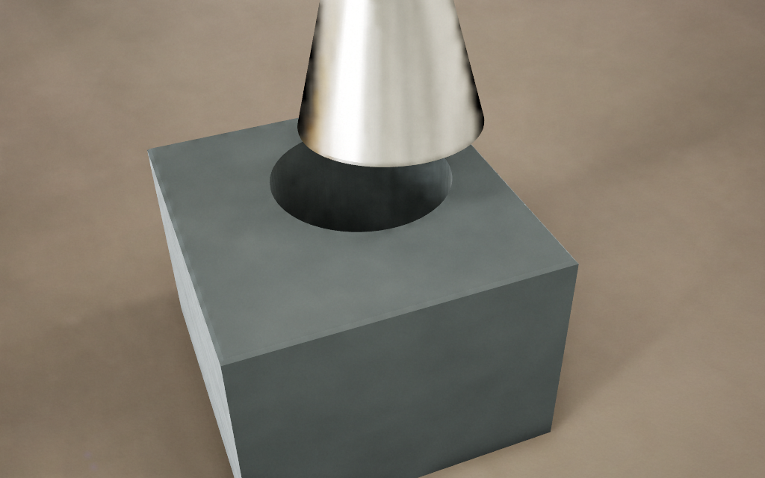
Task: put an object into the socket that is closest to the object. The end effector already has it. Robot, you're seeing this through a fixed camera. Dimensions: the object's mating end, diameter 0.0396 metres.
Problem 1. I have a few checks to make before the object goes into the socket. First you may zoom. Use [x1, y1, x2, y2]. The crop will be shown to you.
[140, 0, 600, 460]
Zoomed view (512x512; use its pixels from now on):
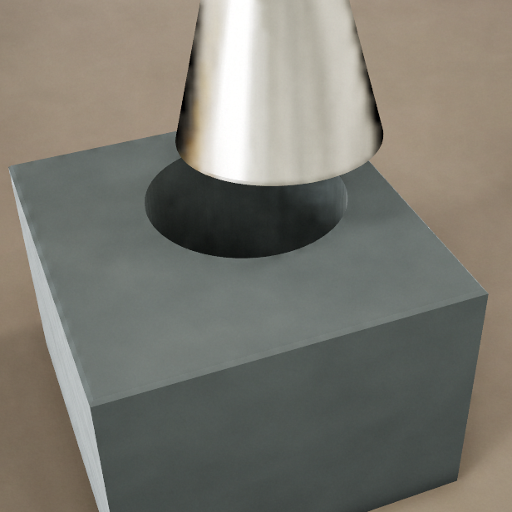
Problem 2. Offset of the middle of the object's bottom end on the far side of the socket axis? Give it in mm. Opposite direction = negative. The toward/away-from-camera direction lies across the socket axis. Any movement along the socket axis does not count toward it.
-3.5
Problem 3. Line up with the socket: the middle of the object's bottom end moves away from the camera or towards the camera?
Away
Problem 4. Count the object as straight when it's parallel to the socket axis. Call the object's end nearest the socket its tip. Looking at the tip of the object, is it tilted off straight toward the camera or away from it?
Toward
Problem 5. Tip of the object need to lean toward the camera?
No
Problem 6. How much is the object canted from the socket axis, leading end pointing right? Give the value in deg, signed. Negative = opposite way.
1
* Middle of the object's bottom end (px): [279, 137]
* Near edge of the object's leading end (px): [281, 186]
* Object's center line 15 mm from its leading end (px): [276, 62]
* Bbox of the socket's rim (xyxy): [144, 143, 347, 257]
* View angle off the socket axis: 56°
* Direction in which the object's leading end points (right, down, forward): [0.04, 0.84, 0.55]
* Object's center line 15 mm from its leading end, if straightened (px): [278, 65]
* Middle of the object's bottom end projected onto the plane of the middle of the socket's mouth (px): [279, 205]
